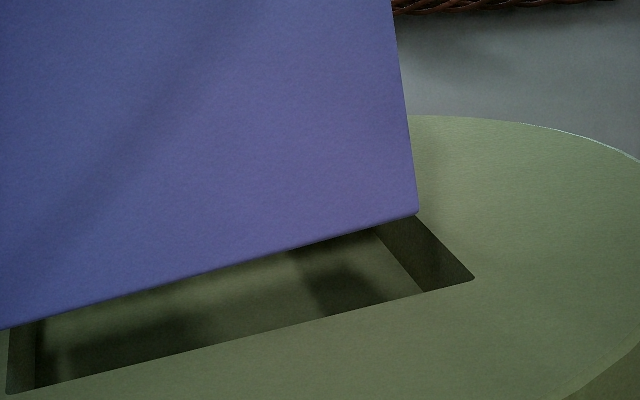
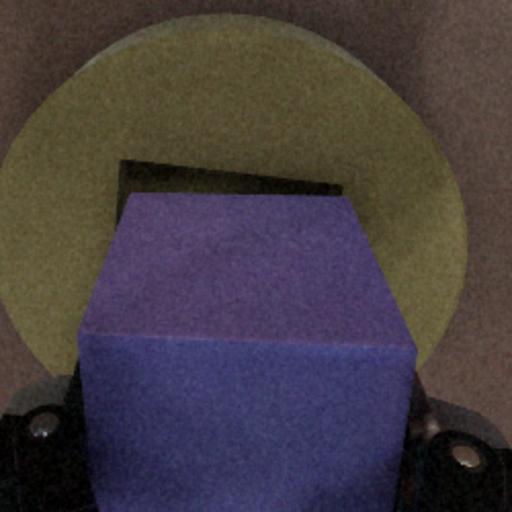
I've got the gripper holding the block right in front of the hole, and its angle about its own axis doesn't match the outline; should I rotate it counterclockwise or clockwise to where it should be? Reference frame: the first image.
Rotate it 7° clockwise.
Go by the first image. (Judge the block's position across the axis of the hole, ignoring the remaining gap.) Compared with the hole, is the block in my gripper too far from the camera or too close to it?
It's too close to the camera.
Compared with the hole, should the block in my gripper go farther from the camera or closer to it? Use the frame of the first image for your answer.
It should go farther from the camera.
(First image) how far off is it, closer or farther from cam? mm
closer, 0.8 mm
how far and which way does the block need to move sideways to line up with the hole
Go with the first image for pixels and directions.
5.5 mm right
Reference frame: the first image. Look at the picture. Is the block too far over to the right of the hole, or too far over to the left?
left
